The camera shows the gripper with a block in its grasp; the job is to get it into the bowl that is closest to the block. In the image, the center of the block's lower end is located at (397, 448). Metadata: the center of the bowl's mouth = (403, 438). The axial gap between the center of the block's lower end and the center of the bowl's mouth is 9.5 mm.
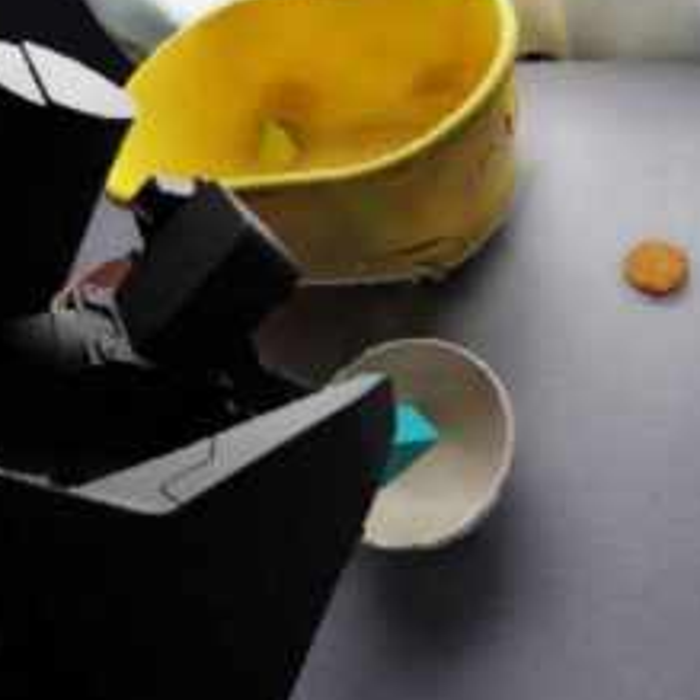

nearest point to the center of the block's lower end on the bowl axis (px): (397, 432)
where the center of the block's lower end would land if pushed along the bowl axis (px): (402, 453)

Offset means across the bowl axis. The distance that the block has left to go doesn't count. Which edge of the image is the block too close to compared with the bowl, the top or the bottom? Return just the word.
bottom
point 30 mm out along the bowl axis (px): (384, 418)
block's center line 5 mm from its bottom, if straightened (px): (394, 444)

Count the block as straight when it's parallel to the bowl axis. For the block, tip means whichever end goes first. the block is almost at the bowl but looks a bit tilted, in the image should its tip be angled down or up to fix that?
its tip should be angled up.

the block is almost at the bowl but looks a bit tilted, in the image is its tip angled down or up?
its tip is angled down.

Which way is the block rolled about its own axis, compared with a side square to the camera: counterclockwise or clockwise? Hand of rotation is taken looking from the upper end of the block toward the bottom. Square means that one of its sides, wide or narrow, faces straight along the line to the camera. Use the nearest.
counterclockwise
